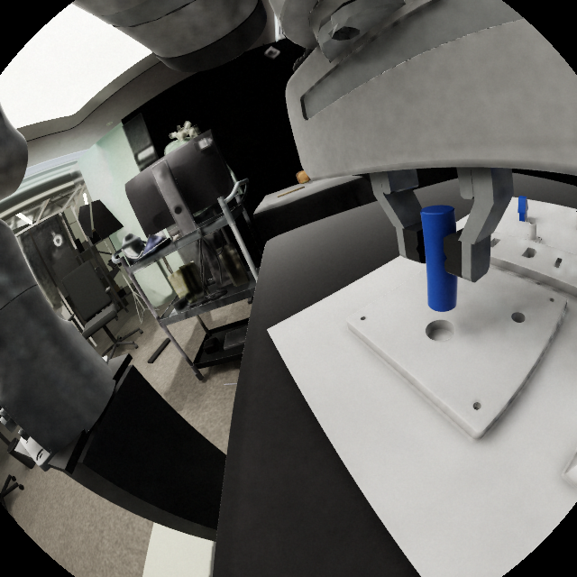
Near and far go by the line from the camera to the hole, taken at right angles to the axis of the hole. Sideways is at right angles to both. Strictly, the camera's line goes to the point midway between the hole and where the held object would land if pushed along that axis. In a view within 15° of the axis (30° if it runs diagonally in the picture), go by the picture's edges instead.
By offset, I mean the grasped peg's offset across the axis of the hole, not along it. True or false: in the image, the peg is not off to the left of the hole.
True

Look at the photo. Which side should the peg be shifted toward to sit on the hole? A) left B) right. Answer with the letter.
A

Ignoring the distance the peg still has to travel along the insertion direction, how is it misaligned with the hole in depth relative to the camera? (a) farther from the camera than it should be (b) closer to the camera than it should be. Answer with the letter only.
a

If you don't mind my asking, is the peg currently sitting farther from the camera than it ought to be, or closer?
farther

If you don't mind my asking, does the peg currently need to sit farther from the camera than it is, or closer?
closer

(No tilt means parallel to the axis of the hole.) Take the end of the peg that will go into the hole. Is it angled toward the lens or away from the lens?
Toward the lens

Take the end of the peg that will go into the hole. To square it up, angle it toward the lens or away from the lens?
Away from the lens

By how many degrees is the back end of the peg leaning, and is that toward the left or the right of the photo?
3°, toward the right.

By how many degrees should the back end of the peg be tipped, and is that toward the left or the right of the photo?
3°, toward the left.
